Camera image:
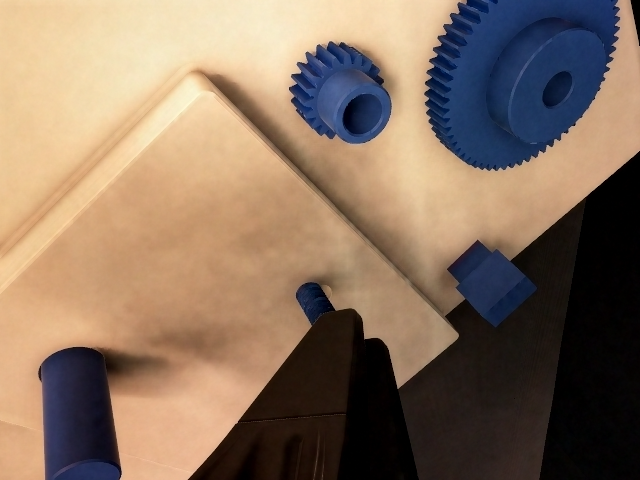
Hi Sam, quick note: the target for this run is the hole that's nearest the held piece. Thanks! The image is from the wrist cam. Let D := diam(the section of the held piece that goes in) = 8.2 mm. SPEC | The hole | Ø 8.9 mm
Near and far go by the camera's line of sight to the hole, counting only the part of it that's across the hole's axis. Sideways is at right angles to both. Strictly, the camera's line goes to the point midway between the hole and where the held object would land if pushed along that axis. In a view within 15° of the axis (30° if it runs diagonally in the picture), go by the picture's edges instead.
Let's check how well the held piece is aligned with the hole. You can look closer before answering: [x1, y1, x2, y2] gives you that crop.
[250, 230, 350, 330]
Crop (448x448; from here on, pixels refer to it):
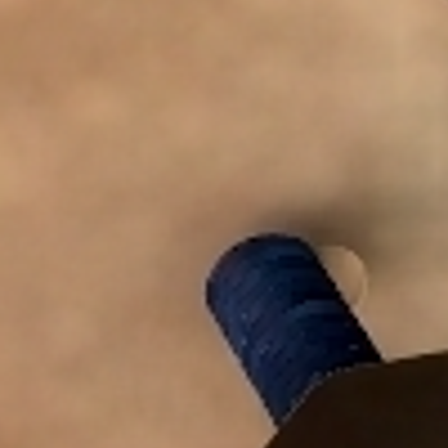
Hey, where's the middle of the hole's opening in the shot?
[306, 297]
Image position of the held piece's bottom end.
[260, 279]
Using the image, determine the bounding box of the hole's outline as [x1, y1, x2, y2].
[247, 248, 365, 346]
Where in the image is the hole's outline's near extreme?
[284, 260]
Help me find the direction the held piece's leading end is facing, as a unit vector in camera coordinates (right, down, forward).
[-0.36, -0.49, 0.80]
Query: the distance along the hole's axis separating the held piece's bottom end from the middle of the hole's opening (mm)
2.0 mm
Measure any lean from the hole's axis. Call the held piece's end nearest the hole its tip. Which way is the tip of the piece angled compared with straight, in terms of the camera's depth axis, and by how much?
Away from the camera, 7°
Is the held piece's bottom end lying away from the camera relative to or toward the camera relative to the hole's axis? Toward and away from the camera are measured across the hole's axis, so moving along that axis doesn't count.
toward
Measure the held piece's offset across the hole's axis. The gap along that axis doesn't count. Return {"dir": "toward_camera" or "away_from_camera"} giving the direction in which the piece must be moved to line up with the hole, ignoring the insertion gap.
{"dir": "away_from_camera"}
